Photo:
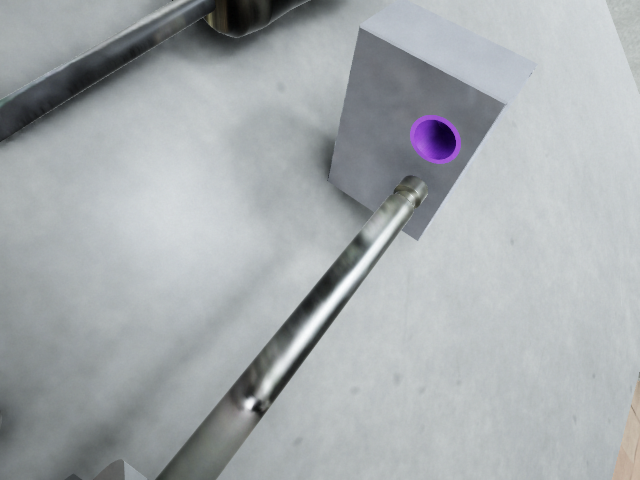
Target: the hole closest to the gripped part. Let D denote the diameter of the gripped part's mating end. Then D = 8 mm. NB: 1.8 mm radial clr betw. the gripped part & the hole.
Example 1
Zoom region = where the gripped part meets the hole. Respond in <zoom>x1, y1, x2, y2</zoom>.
<zoom>320, 80, 490, 250</zoom>
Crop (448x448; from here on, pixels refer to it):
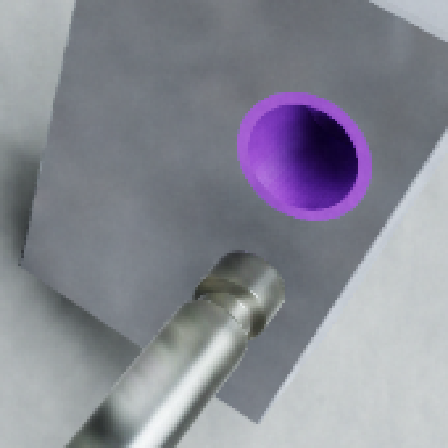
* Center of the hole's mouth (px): x=301, y=158
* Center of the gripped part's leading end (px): x=250, y=281
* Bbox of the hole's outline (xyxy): [248, 104, 358, 210]
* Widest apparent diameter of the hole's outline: 117 px
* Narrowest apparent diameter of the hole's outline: 97 px
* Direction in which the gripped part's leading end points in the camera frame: [0.58, -0.65, 0.49]

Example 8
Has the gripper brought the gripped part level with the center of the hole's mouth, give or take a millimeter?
No
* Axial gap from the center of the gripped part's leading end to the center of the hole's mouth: 8.3 mm
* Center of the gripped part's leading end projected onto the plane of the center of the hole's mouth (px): x=287, y=237

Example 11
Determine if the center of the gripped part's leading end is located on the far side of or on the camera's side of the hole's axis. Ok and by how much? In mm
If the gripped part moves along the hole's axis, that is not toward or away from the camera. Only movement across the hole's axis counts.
9.0 mm to the far side

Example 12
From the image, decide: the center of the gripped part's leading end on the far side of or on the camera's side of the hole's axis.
Far side
